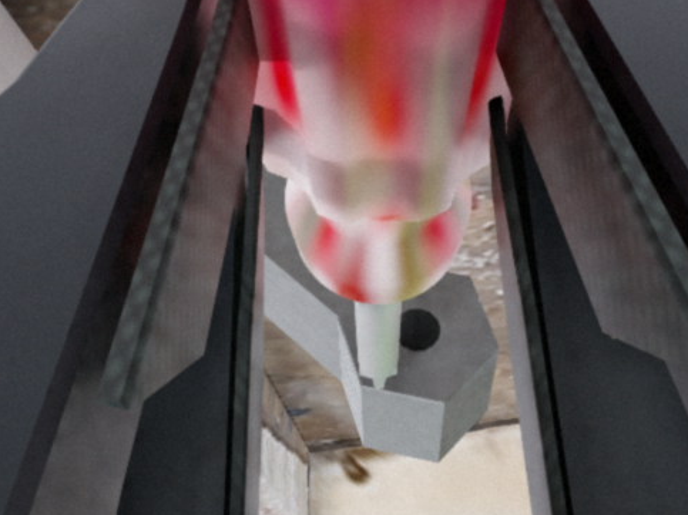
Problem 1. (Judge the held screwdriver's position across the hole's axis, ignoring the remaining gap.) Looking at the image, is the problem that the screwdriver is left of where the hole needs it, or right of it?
It's left of it.

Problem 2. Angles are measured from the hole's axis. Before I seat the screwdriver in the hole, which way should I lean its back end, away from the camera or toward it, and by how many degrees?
Away from the camera, by 10.5 degrees.

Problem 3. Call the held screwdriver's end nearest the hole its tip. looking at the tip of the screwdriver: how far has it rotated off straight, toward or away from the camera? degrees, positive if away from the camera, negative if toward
+10.5°

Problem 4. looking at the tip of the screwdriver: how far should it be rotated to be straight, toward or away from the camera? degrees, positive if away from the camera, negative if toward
-10.5°

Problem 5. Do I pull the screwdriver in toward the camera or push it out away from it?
Push it out away from the camera, 8.9 mm.

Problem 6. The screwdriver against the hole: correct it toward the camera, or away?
away

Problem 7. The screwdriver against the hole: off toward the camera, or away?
toward the camera
